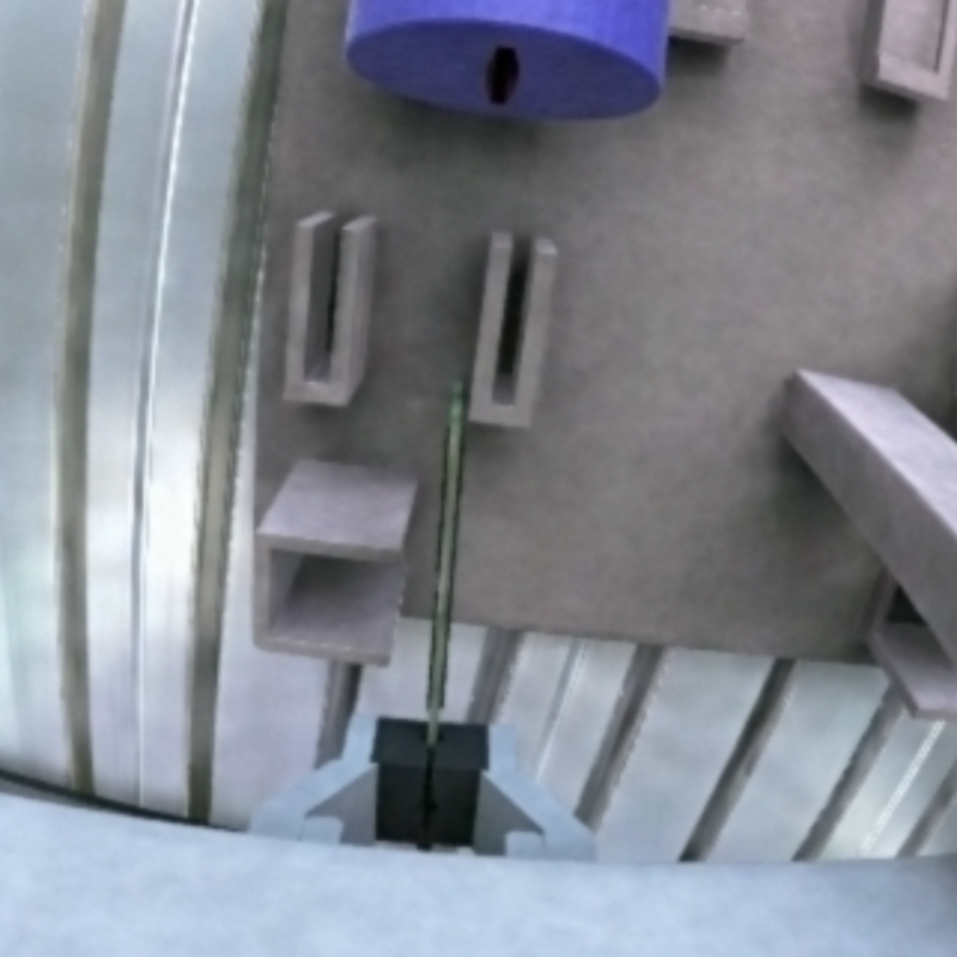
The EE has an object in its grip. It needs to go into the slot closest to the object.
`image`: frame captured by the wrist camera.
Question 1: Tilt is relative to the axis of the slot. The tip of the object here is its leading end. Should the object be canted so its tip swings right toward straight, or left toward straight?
Right
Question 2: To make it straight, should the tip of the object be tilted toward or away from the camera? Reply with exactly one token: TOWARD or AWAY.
AWAY
